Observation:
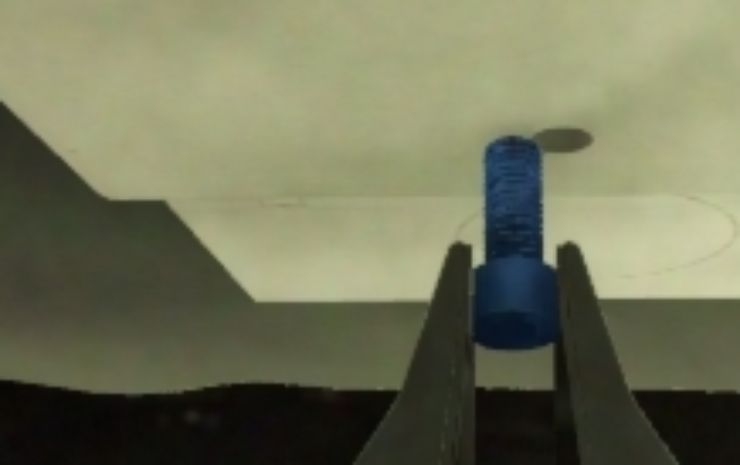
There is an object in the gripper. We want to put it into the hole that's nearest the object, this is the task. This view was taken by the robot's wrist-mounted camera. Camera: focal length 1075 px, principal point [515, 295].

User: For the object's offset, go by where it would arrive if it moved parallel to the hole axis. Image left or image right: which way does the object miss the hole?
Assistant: Image left
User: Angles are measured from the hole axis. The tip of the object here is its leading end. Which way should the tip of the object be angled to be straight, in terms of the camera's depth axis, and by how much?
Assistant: Toward the camera, 12°
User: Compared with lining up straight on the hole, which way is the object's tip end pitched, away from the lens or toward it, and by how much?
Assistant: Away from the lens, 12°
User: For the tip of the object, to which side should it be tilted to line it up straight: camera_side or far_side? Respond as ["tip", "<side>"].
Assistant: ["tip", "camera_side"]
